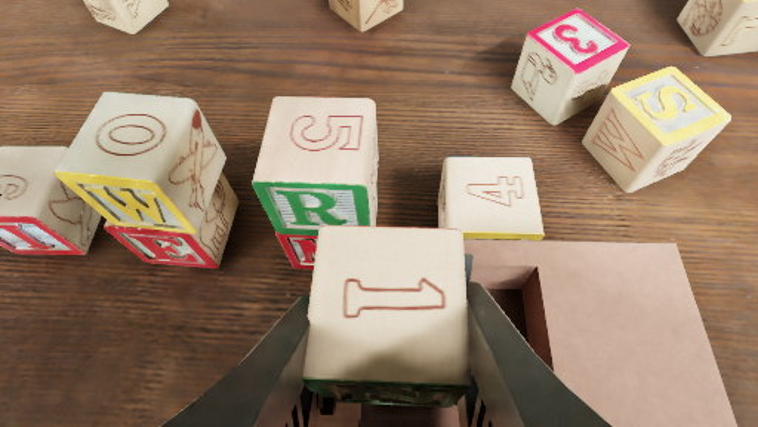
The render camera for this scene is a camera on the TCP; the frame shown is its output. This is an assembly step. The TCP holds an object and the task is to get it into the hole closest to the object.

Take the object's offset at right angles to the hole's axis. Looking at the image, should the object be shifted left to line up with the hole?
No
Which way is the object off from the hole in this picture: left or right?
left
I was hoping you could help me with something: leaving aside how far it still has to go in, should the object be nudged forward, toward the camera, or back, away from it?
back
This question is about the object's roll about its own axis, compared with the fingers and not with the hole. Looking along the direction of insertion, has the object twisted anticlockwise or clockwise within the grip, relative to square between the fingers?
clockwise
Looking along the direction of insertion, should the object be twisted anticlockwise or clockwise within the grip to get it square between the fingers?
anticlockwise
